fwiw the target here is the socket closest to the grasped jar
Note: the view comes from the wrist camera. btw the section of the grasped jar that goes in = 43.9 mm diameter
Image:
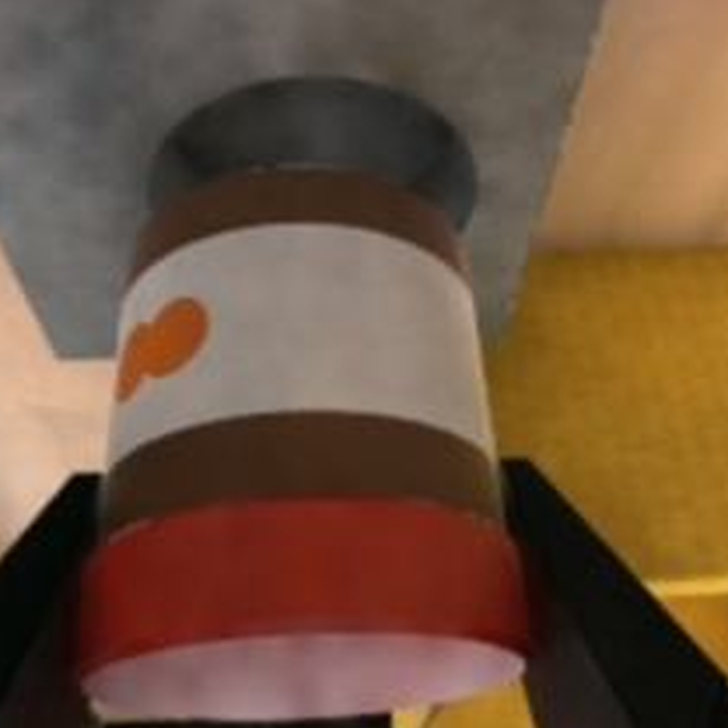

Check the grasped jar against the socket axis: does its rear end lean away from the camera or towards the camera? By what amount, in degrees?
1° away

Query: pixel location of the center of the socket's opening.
[314, 204]

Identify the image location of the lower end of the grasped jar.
[298, 268]

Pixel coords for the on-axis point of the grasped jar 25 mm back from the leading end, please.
[302, 441]

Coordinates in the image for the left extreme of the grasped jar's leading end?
[135, 272]

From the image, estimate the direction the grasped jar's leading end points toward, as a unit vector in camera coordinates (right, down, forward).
[-0.05, -0.85, 0.53]

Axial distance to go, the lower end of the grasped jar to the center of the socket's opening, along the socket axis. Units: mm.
9.4 mm

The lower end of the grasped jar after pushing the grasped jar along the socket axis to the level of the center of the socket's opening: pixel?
[297, 214]

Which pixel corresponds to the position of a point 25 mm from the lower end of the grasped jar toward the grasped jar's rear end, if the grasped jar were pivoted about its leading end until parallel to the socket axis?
[303, 438]

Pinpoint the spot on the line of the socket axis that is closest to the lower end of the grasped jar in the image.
[316, 258]
